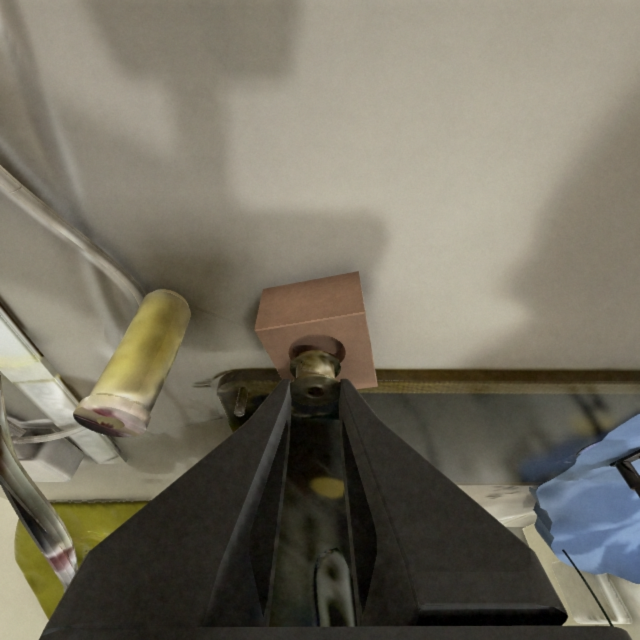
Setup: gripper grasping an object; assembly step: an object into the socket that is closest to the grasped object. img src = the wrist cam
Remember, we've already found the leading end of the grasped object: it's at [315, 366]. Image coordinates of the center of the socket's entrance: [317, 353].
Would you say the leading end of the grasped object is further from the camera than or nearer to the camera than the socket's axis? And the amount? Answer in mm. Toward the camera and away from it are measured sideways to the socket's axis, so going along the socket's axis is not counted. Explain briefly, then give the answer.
Leading end at [315, 366], socket at [317, 353]
Gap along the axis ≈ 2.7 mm
Pushed straight in, it lands at [315, 361]
Its miss has a component of 7.7 px further from the camera
Scale that way ≈ 1.55 px/mm
Offset = 7.7 / 1.55 = 5.0 mm
Answer: Further, 5.0 mm

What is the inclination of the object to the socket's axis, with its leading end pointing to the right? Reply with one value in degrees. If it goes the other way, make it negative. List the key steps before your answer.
Leading end at [315, 366]
10 mm back along its center line: [315, 388]
If it were straight, that would be at [315, 388]
The difference has a component of 0.2 px to the right
At about 2.66 px/mm, that's 0.2 / 2.66 = 0.1 mm
Its back end leans asin(0.1 / 10) = 1° that way, so its leading end points to the left
Answer: -1

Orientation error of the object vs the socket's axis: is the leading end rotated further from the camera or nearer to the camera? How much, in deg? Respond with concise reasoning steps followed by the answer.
Leading end at [315, 366]
10 mm back along its center line: [315, 388]
If it were straight, that would be at [315, 388]
The difference has a component of 0.3 px nearer to the camera
At about 1.46 px/mm, that's 0.3 / 1.46 = 0.2 mm
Its back end leans asin(0.2 / 10) = 1° that way, so its leading end points further from the camera
Answer: Further, 1°

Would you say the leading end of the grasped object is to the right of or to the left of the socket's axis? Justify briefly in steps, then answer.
Leading end at [315, 366], socket at [317, 353]
Gap along the axis ≈ 2.7 mm
Pushed straight in, it lands at [315, 361]
Its miss has a component of 1.6 px to the left
Scale that way ≈ 2.5 px/mm
Offset = 1.6 / 2.5 = 0.6 mm
Answer: Left
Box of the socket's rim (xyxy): [288, 334, 345, 370]
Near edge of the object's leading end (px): [315, 350]
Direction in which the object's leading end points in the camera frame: [-0.01, -0.69, 0.72]
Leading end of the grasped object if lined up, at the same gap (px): [317, 359]
